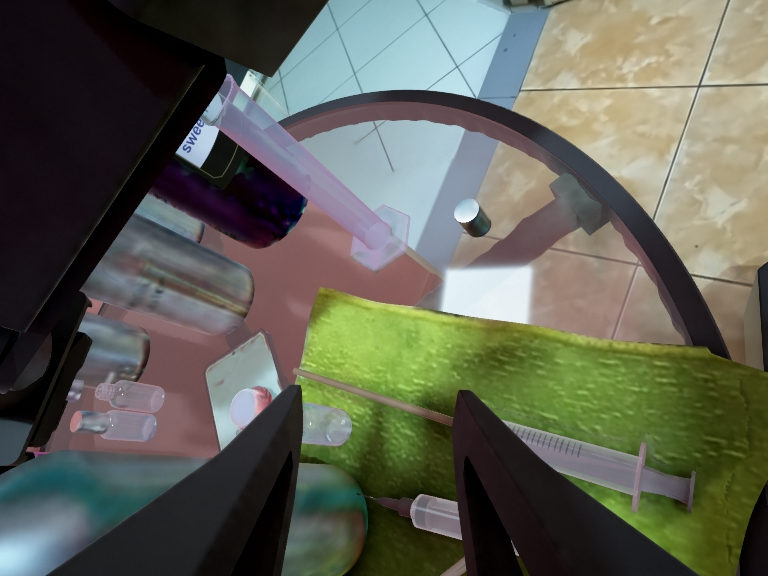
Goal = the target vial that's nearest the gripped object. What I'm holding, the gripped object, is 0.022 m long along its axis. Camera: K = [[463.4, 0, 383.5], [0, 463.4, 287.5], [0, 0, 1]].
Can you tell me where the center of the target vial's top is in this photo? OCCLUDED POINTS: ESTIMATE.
(99, 390)
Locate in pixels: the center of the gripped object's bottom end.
(80, 391)
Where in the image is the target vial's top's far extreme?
(95, 390)
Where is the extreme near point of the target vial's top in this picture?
(103, 391)
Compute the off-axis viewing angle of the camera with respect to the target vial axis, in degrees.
63
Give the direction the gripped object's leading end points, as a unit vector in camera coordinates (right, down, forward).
[0.78, 0.27, 0.56]
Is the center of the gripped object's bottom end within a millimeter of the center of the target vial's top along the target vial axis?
no
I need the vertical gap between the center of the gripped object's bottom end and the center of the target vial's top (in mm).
17
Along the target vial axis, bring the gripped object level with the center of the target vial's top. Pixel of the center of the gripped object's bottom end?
(102, 394)
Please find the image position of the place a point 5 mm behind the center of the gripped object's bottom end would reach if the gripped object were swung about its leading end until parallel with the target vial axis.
(73, 390)
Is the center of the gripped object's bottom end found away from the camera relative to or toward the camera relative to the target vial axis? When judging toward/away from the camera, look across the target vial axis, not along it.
toward
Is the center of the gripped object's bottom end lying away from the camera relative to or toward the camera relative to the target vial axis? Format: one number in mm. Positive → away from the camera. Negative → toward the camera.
-6
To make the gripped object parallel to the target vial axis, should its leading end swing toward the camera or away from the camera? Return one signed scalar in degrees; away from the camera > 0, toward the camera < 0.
20
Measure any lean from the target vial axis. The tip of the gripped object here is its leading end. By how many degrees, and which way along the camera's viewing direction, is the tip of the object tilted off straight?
20° toward the camera
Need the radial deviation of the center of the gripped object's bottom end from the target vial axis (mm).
7
